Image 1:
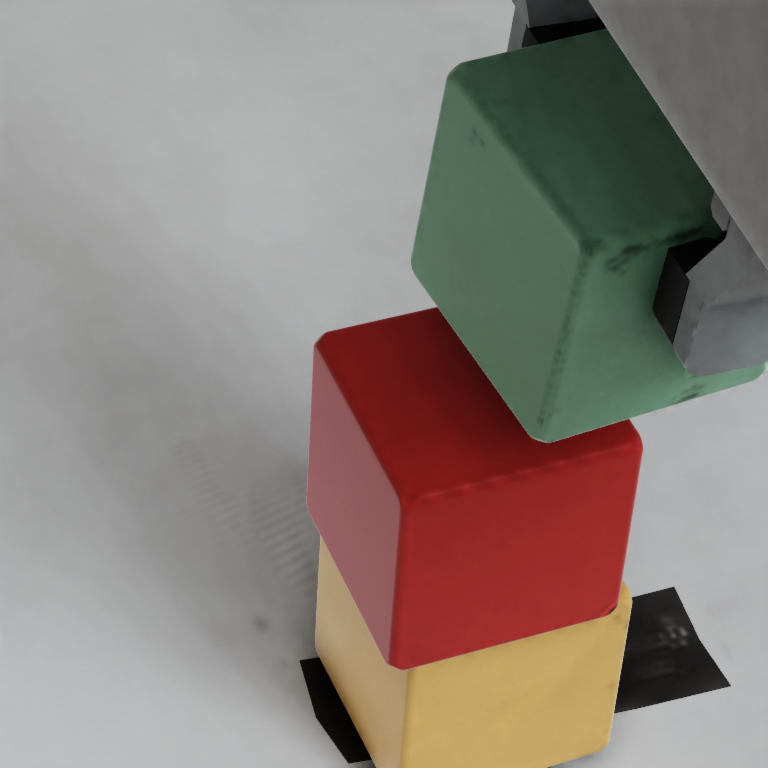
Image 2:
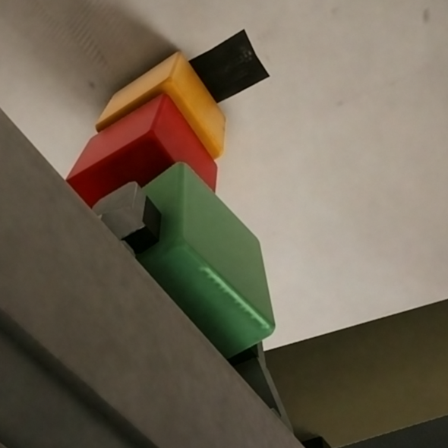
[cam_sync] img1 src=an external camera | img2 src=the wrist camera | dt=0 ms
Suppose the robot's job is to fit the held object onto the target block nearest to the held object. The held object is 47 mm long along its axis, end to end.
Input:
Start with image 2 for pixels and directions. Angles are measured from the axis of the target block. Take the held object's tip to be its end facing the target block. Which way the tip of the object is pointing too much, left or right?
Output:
It points too much to the left.

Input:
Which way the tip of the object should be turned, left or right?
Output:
It should be turned to the right.

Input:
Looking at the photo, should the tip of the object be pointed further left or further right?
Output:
It should be pointed further right.

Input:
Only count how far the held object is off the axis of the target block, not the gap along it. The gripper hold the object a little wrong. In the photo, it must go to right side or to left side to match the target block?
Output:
Left side

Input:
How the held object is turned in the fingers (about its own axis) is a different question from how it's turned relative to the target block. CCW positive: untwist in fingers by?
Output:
-7°

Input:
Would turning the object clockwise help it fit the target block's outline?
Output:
Yes.
